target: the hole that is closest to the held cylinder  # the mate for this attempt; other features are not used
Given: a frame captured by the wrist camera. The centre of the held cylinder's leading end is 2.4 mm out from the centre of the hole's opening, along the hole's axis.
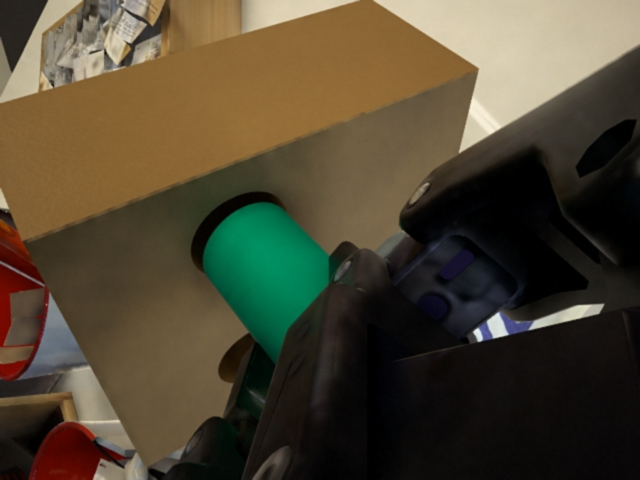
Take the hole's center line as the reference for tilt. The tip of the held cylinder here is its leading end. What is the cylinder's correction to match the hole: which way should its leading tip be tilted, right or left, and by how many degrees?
Right, 4 degrees
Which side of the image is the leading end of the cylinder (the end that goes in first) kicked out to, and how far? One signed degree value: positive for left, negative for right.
4°
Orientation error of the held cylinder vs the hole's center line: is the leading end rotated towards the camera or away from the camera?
Away
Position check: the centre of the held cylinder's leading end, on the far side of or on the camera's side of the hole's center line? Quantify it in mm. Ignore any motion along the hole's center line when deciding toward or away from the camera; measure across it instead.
2.2 mm to the far side
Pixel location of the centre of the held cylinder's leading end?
[247, 244]
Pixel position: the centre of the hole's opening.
[240, 235]
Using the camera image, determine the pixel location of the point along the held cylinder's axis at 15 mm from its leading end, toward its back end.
[274, 275]
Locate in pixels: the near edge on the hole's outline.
[218, 205]
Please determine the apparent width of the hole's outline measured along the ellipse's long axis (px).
108
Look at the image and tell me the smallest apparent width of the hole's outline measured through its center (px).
69
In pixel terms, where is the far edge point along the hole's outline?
[260, 261]
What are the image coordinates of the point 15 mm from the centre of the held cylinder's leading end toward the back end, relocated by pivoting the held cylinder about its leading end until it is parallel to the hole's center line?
[272, 278]
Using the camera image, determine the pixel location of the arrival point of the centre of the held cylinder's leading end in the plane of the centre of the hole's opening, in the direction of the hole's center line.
[243, 239]
